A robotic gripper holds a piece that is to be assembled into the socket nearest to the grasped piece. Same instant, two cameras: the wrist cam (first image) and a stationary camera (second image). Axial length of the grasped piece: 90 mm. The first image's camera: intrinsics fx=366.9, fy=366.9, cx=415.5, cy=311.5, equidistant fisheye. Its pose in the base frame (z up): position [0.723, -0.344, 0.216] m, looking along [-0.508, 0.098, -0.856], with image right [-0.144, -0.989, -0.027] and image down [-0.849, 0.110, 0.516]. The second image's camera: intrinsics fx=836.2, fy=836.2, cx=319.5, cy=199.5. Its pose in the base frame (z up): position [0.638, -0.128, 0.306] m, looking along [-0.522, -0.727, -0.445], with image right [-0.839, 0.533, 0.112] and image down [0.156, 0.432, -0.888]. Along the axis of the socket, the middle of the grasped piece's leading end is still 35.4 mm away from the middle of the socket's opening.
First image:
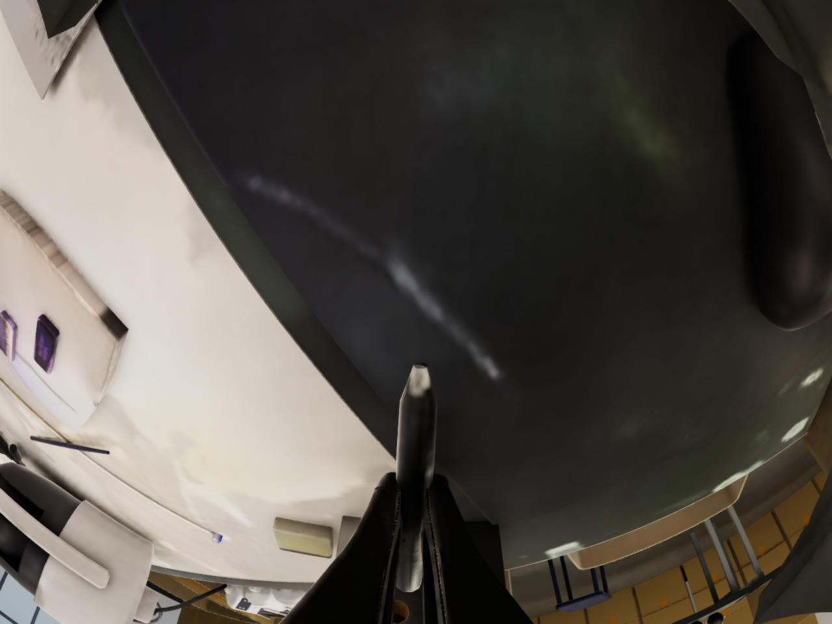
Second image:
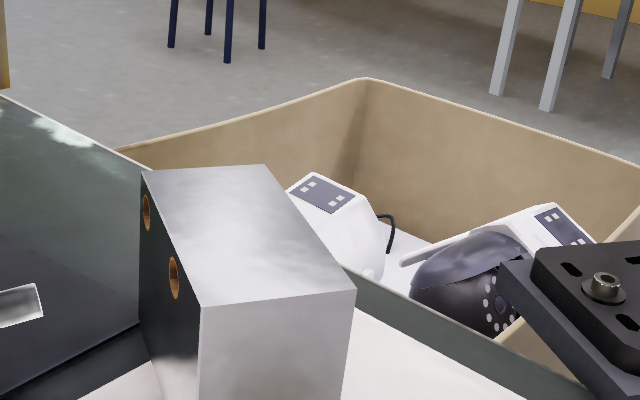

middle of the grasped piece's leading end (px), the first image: x=408, y=581
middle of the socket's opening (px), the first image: x=395, y=612
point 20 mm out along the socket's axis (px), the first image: x=395, y=602
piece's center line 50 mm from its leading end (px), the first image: x=413, y=496
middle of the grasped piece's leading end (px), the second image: x=38, y=299
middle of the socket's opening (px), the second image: x=173, y=277
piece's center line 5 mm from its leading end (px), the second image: x=19, y=304
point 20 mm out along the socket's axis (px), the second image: x=99, y=285
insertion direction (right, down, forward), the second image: [0.93, -0.07, 0.37]
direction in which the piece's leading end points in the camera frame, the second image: [0.93, -0.24, 0.29]
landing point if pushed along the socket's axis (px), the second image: x=169, y=285
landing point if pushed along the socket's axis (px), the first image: x=405, y=602
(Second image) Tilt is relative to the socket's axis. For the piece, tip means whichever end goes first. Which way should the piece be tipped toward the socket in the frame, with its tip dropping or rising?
dropping
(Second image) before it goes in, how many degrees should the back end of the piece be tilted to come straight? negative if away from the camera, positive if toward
+6°
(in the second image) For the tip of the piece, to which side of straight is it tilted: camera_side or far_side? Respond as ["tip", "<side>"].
["tip", "camera_side"]
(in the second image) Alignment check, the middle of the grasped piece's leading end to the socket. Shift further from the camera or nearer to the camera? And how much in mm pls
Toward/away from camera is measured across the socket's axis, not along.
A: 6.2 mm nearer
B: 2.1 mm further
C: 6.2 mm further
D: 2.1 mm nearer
A
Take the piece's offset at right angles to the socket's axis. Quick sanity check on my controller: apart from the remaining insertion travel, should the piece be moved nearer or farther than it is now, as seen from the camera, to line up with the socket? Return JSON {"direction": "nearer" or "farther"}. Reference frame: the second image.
{"direction": "nearer"}
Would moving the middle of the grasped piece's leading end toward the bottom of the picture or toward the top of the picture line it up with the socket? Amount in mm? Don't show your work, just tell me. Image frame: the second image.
up, 2.0 mm
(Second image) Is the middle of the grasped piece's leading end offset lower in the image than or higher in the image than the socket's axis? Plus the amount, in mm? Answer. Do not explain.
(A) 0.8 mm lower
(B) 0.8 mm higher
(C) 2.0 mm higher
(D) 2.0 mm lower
D
